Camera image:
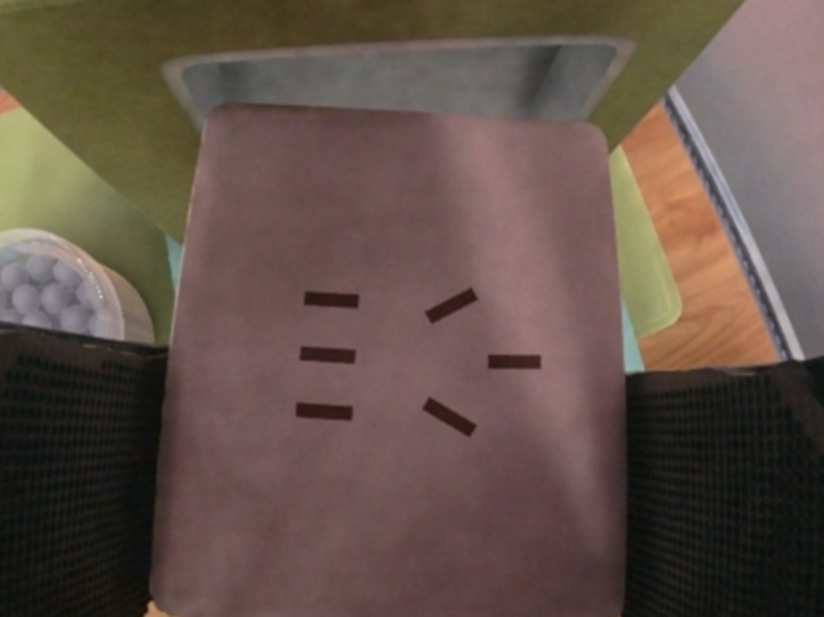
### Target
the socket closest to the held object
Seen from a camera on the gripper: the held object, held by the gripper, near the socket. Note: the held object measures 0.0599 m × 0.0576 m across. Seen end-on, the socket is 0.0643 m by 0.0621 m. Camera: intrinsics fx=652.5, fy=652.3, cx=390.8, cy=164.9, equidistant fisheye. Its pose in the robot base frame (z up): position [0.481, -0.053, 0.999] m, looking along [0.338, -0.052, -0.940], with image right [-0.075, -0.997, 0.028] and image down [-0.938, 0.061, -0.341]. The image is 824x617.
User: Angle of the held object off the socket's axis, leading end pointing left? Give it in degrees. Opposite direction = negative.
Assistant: -6.4
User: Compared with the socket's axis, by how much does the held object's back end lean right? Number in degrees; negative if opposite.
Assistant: -6.4
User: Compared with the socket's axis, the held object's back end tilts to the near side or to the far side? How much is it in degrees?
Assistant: Near side, 5.7°
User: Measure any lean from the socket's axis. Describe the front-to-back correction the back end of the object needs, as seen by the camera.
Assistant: Leaning away from the camera
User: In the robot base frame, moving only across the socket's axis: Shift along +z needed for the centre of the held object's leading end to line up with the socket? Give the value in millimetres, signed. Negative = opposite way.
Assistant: 4
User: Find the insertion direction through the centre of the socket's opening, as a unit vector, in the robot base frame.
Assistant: [1.00, 0.00, 0.00]
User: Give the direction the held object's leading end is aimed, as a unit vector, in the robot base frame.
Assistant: [0.99, -0.12, -0.09]
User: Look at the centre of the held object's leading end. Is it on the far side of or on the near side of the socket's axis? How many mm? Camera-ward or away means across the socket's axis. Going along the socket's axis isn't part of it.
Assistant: Far side, 4 mm
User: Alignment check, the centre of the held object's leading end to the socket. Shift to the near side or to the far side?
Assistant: Near side
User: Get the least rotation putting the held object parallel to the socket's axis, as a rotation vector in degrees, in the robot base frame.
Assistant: [0, -5, 7]
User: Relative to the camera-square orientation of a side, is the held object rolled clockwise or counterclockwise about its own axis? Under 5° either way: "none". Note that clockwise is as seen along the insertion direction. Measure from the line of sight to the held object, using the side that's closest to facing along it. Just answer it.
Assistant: none
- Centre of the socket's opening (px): [397, 136]
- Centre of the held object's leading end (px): [399, 183]
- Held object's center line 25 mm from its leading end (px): [394, 319]
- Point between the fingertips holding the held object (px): [393, 364]
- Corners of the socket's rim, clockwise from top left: [174, 65], [624, 43], [531, 180], [250, 197]
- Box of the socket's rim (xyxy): [174, 43, 624, 197]
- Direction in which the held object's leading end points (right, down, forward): [0.04, -0.90, 0.43]
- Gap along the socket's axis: 8 mm
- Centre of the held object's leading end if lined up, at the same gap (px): [400, 176]
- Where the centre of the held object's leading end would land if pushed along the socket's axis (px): [396, 144]
